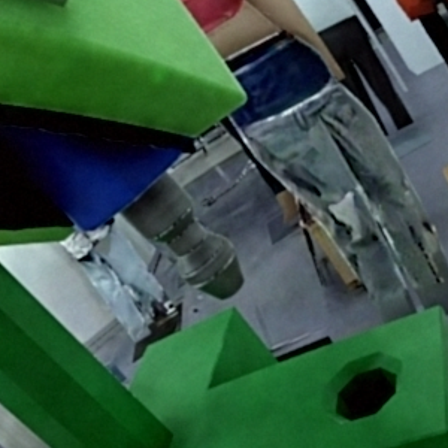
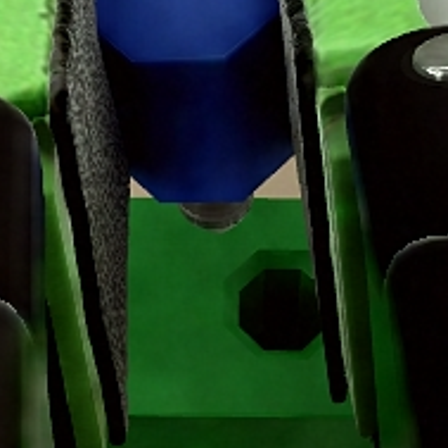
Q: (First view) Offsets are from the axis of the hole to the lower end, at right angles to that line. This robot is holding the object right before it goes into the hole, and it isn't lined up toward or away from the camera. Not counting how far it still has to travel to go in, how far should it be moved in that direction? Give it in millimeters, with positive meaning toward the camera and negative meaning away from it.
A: +2.4 mm

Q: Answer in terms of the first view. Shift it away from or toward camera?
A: Toward

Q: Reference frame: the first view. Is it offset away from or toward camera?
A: Away

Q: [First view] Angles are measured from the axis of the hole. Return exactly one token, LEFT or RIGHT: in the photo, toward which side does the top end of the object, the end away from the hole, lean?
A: LEFT

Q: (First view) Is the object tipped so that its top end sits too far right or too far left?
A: left

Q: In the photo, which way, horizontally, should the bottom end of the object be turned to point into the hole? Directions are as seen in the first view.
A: Left

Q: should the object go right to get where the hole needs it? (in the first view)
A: yes

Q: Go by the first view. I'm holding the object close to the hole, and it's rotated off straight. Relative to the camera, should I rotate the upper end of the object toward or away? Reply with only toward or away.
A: toward

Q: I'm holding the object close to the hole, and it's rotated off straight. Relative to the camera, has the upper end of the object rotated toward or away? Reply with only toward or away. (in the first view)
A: away

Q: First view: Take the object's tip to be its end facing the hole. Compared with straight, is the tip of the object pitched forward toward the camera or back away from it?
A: The tip is pitched forward toward the camera.
